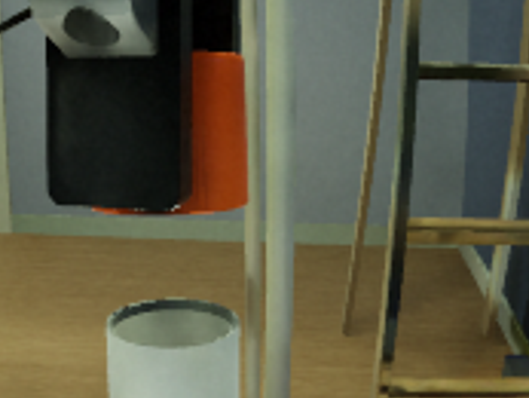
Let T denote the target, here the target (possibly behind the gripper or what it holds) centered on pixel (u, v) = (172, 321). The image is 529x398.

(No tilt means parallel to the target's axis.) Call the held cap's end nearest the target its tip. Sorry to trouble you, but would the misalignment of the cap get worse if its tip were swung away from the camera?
No
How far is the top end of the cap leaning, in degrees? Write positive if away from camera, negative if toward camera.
+6°
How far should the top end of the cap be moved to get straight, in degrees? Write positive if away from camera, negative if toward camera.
-6°
